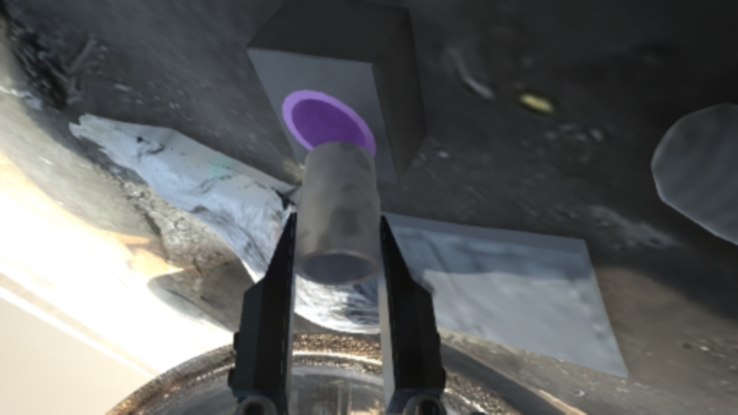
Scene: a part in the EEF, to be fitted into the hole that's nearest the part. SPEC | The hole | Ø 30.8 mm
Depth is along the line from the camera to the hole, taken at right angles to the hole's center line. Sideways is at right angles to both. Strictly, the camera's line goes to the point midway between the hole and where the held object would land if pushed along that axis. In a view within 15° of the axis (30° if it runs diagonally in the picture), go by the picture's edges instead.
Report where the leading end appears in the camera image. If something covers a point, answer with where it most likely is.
(339, 163)

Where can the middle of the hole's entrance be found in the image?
(328, 131)

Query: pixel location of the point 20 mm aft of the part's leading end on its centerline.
(338, 212)

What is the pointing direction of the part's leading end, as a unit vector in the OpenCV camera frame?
[-0.01, -0.85, 0.52]

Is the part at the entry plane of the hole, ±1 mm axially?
No

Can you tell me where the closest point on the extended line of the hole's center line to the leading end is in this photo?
(311, 156)

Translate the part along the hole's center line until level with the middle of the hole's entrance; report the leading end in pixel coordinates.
(356, 136)

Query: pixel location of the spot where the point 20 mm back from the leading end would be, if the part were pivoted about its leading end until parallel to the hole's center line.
(312, 207)

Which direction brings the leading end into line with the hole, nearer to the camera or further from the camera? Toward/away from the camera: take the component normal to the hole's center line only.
Further

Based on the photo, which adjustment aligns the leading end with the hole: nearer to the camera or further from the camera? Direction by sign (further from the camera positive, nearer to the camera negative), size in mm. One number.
7.0

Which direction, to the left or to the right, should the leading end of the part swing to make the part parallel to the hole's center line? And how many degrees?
Right, 23°

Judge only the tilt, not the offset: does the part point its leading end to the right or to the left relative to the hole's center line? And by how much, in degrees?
Left, 23°

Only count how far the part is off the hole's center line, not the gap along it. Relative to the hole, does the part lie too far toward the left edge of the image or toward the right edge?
It lies too far toward the right edge.
